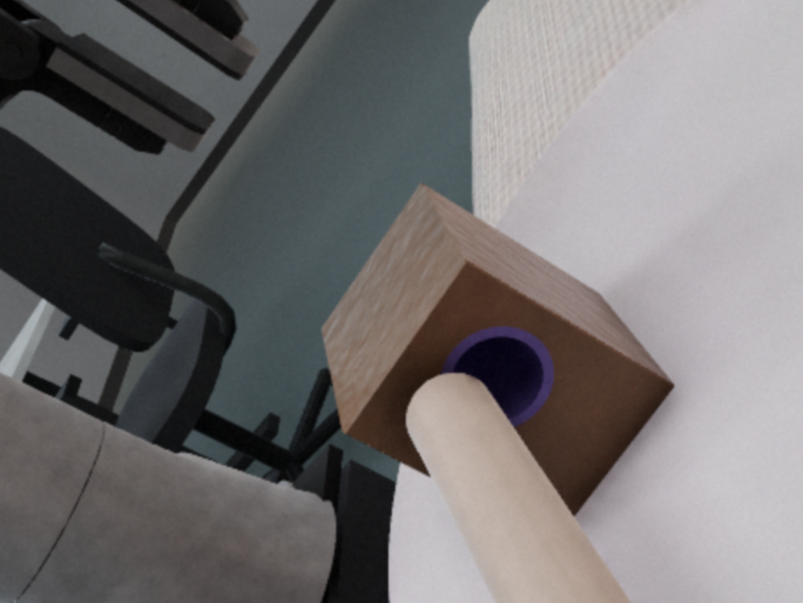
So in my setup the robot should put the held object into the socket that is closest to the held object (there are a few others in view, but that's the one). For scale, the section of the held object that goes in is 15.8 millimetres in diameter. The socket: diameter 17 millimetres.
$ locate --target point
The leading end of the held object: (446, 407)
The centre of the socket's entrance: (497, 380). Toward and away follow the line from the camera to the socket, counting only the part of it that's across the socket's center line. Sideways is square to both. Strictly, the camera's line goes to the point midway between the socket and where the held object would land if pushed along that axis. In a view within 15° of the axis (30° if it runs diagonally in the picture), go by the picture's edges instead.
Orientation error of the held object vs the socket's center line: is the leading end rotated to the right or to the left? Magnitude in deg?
Left, 4.8°
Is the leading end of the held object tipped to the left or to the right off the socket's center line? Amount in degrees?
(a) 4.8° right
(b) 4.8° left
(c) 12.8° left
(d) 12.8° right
b
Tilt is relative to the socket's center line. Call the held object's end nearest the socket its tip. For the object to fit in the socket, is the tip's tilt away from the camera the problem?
No
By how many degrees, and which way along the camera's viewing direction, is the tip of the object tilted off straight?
4.1° toward the camera
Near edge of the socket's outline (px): (480, 341)
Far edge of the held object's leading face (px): (461, 439)
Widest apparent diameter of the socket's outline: 95 px
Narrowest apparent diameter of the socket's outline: 82 px
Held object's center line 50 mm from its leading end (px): (550, 585)
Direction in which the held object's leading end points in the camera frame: [-0.29, -0.38, 0.88]
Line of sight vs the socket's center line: 29.9°
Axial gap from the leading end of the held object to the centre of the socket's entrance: 3 mm
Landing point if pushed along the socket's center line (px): (443, 399)
